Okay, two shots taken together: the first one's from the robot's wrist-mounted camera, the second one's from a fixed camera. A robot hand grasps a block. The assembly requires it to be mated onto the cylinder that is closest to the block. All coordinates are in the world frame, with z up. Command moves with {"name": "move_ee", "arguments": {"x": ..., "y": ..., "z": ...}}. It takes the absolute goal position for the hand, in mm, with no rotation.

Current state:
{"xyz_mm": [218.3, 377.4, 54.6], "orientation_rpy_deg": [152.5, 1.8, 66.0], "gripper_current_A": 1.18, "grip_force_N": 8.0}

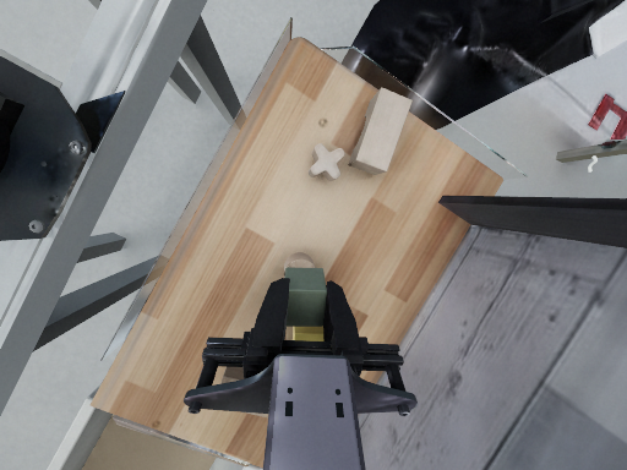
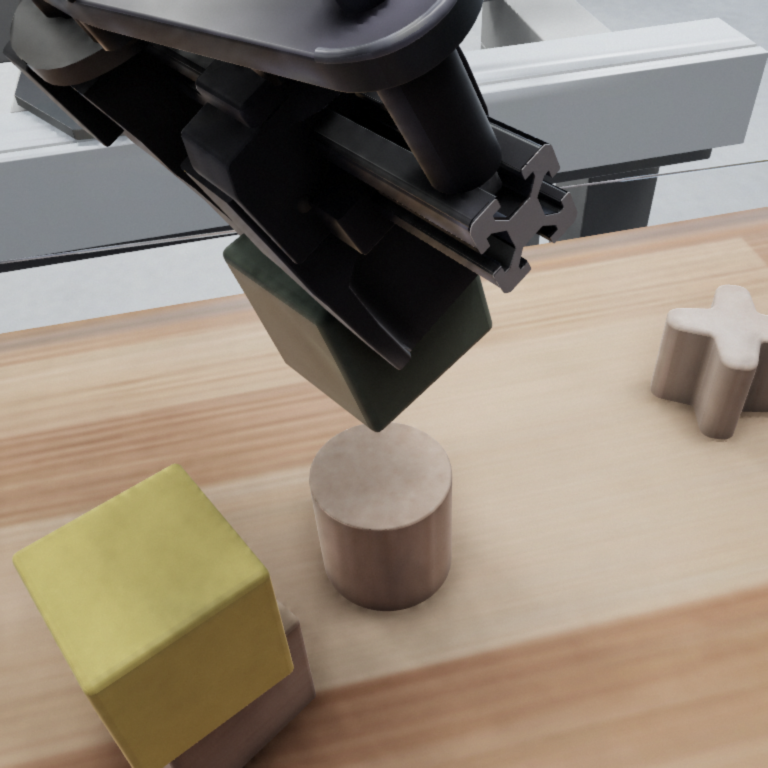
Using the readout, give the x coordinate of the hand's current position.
218.3

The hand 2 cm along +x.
{"name": "move_ee", "arguments": {"x": 238.3, "y": 377.4, "z": 54.6}}
